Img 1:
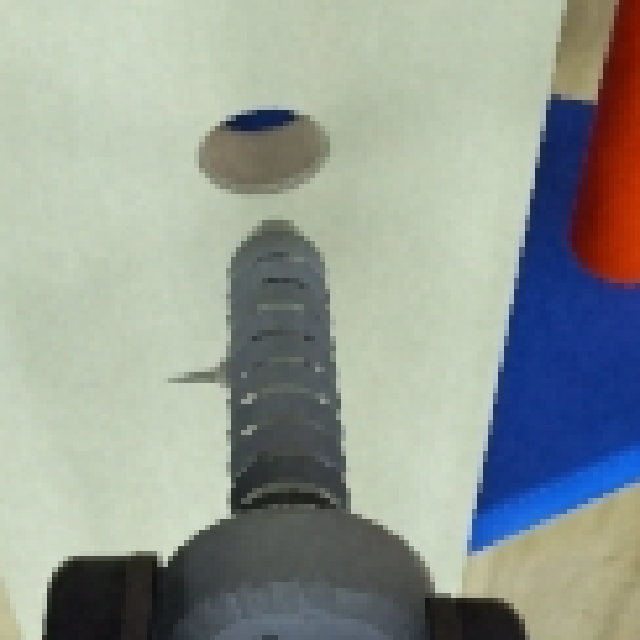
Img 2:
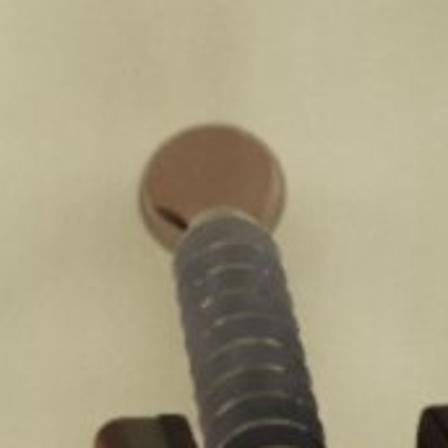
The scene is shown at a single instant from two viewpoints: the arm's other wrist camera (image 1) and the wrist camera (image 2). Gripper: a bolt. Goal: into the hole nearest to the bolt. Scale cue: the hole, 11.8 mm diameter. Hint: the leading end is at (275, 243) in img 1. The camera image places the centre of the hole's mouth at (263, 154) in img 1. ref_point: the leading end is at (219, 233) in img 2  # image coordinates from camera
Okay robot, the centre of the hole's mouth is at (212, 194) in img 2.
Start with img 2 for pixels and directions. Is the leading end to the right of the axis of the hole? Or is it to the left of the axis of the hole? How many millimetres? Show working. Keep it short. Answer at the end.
Leading end at (219, 233), hole at (212, 194)
Gap along the axis ≈ 11.3 mm
Pushed straight in, it lands at (211, 198)
Its miss has a component of 1.0 px to the left
Scale that way ≈ 11.27 px/mm
Offset = 1.0 / 11.27 = 0.1 mm
So: left, 0.1 mm
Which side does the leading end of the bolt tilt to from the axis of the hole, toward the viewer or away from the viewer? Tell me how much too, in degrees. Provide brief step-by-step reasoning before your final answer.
Leading end at (219, 233)
20 mm back along its center line: (249, 374)
If it were straight, that would be at (236, 307)
The difference has a component of 71.9 px away from the viewer
At about 12.08 px/mm, that's 71.9 / 12.08 = 6.0 mm
Its rear end leans asin(6.0 / 20) = 17° that way, so its leading end points toward the viewer
So: toward, 17 degrees
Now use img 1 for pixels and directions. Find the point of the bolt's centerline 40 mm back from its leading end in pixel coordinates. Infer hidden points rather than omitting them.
(293, 584)
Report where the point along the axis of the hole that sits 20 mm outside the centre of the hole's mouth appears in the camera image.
(285, 322)
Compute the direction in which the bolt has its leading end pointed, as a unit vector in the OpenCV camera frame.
[0.02, -0.51, 0.86]
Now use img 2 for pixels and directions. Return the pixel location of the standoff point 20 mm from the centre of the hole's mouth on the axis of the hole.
(227, 260)
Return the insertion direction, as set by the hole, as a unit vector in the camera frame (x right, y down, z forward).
[0.07, -0.31, 0.95]
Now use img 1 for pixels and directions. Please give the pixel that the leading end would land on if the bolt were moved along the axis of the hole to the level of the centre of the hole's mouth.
(263, 152)
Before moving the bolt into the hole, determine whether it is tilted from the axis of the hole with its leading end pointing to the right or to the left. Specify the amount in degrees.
right, 3 degrees
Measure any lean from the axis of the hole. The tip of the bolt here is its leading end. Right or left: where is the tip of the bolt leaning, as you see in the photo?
right
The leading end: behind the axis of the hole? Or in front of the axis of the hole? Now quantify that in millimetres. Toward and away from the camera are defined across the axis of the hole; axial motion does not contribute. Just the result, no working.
in front, 0.3 mm
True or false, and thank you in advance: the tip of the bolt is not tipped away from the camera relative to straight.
False
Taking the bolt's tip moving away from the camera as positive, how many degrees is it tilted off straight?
17°
